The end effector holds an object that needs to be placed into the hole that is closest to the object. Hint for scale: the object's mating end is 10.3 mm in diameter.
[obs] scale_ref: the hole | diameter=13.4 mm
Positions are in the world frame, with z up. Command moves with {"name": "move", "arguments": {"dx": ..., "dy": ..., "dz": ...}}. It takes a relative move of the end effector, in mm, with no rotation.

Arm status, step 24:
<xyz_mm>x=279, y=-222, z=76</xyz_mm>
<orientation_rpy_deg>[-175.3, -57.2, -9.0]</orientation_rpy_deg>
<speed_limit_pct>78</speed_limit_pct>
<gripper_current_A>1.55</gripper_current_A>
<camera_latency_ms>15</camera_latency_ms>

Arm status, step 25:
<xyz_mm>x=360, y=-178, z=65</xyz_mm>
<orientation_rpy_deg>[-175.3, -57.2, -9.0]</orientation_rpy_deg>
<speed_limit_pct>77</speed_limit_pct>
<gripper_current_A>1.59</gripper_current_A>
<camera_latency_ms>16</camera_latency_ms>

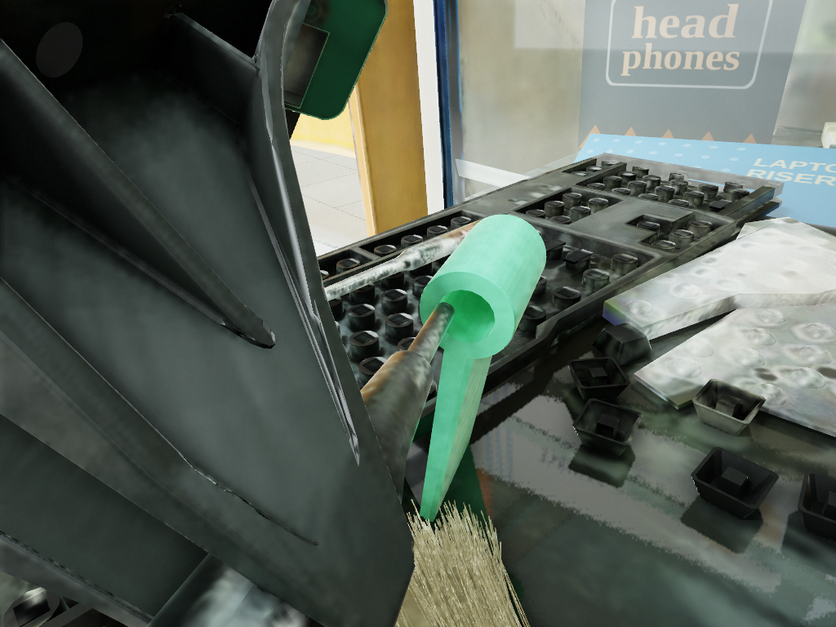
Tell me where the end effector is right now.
x=360, y=-178, z=65
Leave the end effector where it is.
{"name": "move", "arguments": {"dx": 0, "dy": 0, "dz": 0}}
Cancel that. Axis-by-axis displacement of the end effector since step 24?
x=81, y=44, z=-11
